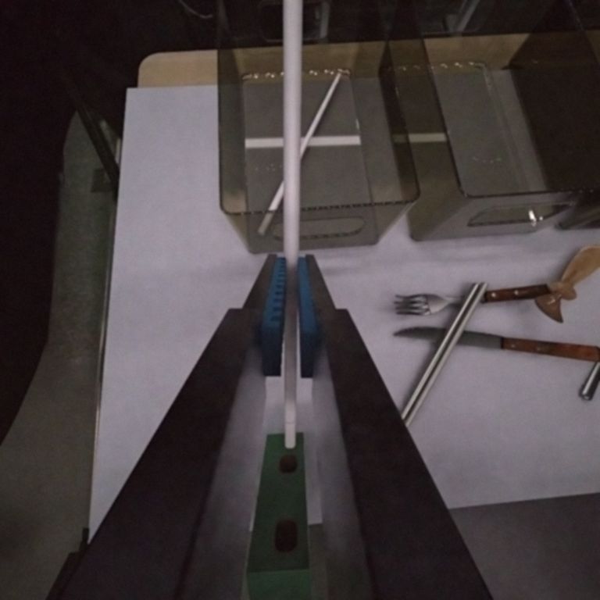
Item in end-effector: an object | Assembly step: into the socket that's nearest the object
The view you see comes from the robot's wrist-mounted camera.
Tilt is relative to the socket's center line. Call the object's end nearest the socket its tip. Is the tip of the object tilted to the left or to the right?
The tip is tilted to the left.
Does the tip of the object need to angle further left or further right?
Further right
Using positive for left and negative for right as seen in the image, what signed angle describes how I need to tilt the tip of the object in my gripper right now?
-3°
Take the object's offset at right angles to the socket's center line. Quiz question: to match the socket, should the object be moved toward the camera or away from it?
Toward it
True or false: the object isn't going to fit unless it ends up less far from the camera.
True
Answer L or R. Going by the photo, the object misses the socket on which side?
R
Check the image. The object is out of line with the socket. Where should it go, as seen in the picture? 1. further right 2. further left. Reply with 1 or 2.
2
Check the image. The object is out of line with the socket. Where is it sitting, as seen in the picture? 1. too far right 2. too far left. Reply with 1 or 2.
1
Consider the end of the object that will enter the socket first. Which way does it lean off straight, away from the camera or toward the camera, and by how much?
Away from the camera, 11°
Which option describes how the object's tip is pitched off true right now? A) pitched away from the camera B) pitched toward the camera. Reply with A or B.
A
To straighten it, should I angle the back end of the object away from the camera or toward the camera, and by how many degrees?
Away from the camera, 11 degrees
